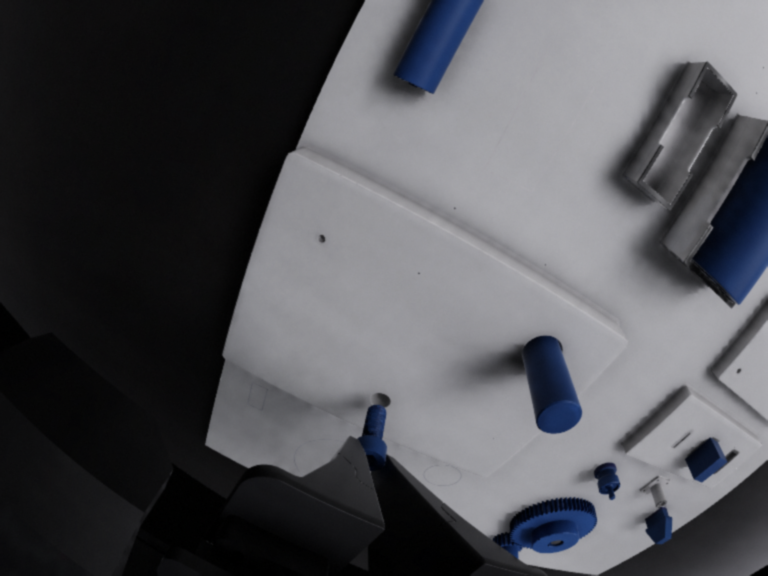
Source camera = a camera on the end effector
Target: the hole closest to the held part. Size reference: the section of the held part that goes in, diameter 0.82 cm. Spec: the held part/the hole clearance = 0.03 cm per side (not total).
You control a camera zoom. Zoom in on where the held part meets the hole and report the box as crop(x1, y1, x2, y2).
crop(310, 350, 420, 460)
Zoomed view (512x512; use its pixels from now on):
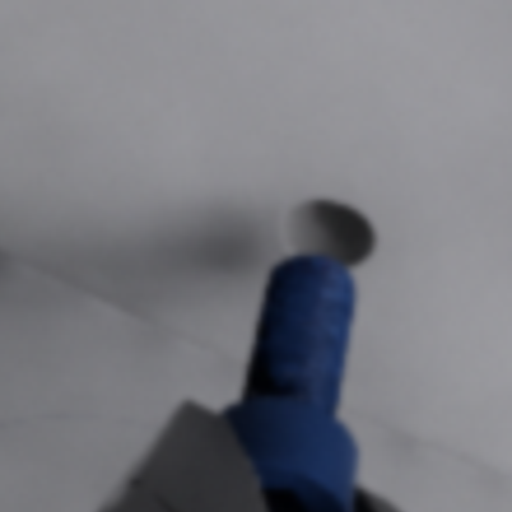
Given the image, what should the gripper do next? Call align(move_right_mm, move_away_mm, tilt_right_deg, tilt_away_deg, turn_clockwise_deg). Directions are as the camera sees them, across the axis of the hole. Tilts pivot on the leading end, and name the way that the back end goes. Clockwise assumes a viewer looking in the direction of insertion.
align(0.2, 2.5, -2, 4, 0)
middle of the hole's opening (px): (327, 235)
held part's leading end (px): (312, 286)
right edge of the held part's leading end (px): (357, 295)
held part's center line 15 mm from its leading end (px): (290, 403)
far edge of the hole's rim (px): (319, 267)
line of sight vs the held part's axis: 43°
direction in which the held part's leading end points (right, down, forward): [0.11, -0.41, 0.90]
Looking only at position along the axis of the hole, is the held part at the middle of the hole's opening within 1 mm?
no
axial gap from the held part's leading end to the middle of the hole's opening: 0.009 m
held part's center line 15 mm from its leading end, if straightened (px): (282, 408)
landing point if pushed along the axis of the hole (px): (329, 217)
